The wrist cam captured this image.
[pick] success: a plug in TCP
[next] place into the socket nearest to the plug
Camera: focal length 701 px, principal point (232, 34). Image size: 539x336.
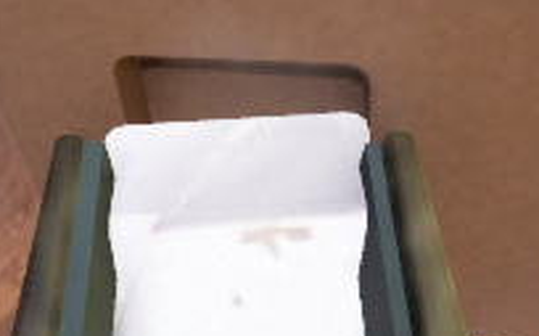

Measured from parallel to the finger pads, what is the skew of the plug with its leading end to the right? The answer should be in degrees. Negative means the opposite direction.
1.4
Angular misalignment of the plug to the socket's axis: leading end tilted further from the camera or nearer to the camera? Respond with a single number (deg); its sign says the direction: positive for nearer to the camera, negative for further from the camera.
-3.5
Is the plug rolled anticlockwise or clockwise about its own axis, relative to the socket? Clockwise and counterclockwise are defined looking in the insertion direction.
Clockwise
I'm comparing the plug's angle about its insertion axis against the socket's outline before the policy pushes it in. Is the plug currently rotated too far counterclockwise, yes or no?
No.
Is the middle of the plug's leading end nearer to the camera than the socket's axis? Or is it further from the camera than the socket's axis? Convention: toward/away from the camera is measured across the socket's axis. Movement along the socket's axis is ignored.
Further
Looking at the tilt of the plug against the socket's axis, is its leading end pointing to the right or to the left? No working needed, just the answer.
Left
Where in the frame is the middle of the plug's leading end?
(236, 195)
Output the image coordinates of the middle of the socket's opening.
(243, 153)
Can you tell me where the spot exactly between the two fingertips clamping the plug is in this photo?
(234, 172)
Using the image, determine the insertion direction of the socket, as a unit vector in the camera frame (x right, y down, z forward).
[0.25, -0.60, 0.76]
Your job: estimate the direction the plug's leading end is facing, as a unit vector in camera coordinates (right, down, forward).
[0.01, -0.61, 0.79]
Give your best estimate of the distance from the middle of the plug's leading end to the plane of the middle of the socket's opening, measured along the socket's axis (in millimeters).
8.1 mm
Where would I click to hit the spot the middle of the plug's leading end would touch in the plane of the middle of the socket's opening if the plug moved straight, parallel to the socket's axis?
(246, 163)
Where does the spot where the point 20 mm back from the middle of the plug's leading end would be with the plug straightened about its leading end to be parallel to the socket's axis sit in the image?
(206, 291)
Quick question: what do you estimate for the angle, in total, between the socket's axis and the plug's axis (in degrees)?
14.0 degrees
